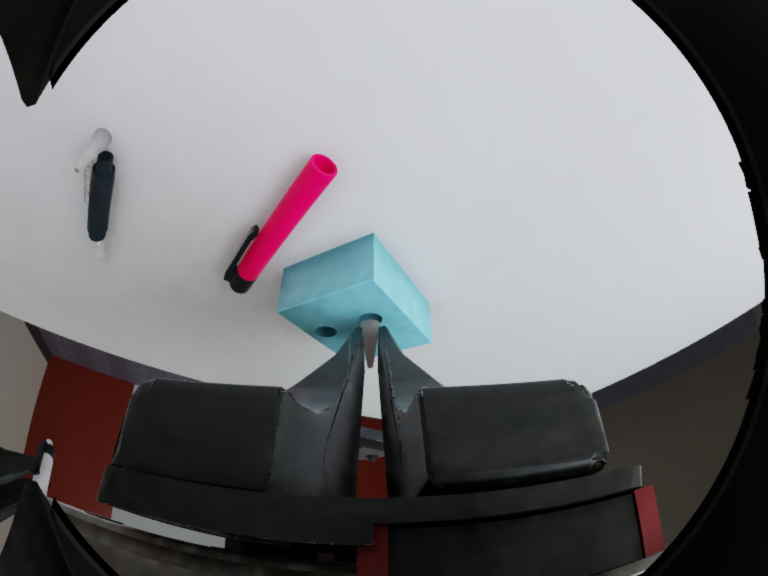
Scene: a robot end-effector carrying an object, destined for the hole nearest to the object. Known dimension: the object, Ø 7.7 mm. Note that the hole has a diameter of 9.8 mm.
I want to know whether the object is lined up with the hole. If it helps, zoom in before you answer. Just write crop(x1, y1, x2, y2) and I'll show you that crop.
crop(310, 290, 410, 390)
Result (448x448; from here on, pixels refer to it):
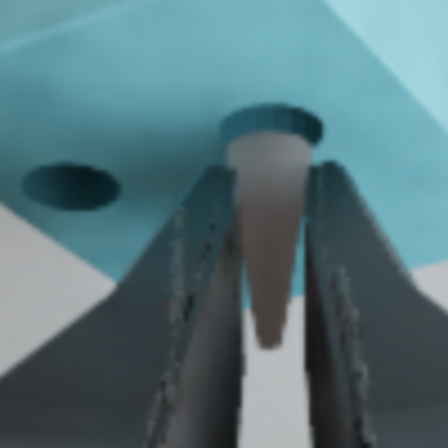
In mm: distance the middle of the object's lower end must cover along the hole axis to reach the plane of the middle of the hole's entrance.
1.9 mm
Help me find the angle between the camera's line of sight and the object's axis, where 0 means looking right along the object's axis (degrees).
65.8°
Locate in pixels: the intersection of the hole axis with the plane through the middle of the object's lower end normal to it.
[271, 149]
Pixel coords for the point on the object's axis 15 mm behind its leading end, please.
[270, 303]
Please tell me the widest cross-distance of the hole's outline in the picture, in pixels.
106 px
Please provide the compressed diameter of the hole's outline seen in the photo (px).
54 px
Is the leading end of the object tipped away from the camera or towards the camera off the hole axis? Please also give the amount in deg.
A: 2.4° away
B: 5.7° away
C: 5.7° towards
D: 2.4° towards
C
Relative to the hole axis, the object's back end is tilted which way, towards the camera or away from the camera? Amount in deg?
Away, 5.7°
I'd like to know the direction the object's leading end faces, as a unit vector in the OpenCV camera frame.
[-0.02, -0.87, 0.49]
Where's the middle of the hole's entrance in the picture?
[271, 131]
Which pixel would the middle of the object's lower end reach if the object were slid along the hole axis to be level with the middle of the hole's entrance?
[269, 131]
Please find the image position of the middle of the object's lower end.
[269, 149]
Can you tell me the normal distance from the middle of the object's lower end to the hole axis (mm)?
0.1 mm
